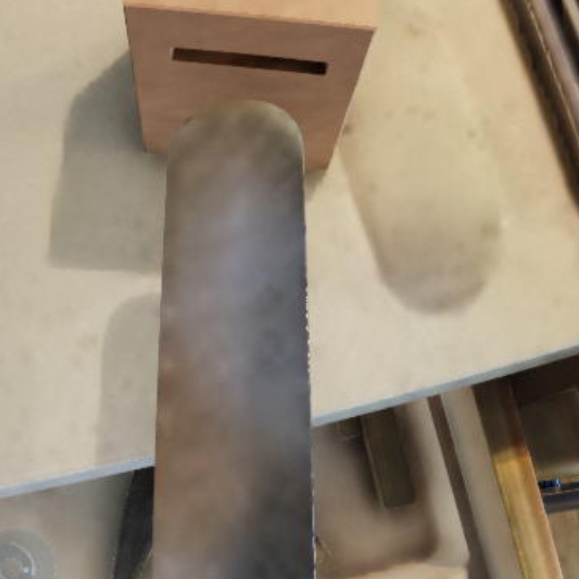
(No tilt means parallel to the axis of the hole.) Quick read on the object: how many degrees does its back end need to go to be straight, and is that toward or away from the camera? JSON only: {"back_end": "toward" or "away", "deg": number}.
{"back_end": "away", "deg": 8}

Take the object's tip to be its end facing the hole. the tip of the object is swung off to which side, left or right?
left

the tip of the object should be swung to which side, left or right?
right

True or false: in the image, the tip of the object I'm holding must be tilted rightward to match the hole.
True

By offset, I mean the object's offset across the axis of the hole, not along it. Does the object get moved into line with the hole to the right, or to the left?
right

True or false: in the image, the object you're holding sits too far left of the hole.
True

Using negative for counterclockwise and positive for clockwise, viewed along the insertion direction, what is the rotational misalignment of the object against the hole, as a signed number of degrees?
-15°

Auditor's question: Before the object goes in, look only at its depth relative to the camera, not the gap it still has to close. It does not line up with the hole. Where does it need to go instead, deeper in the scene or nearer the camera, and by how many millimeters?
Deeper in the scene, 2.5 mm

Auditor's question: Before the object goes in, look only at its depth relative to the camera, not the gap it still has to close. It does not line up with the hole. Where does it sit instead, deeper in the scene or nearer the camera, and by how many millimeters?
Nearer the camera, 2.5 mm

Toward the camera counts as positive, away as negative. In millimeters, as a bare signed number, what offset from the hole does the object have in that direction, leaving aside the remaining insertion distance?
2.5
